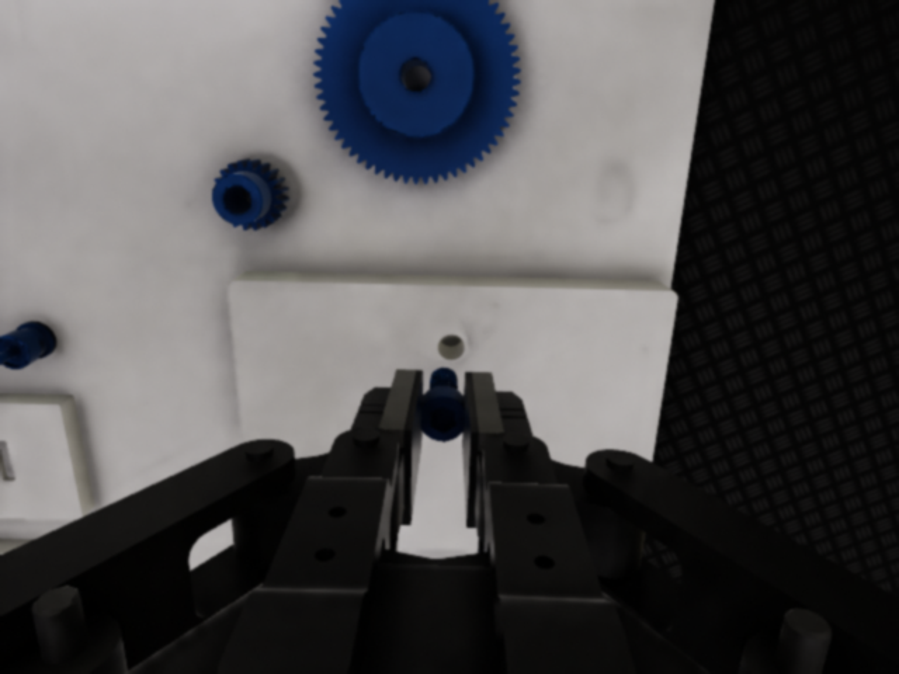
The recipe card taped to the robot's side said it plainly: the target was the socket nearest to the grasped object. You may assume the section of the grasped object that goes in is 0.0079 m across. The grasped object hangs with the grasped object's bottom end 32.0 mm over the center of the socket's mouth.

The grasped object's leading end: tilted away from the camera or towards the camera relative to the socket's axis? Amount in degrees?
2° away
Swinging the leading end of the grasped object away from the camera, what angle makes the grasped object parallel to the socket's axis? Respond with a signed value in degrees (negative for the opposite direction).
-2
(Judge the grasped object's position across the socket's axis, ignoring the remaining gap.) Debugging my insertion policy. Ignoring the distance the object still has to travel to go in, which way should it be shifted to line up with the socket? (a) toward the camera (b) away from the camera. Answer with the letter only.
b
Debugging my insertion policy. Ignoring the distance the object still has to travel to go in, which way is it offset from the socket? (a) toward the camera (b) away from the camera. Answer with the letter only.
a
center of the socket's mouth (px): [451, 347]
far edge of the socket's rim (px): [451, 359]
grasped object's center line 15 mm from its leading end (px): [443, 399]
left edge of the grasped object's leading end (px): [430, 379]
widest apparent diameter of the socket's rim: 26 px
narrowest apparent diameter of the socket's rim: 24 px
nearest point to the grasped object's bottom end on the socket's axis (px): [452, 385]
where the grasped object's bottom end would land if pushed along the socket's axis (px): [443, 342]
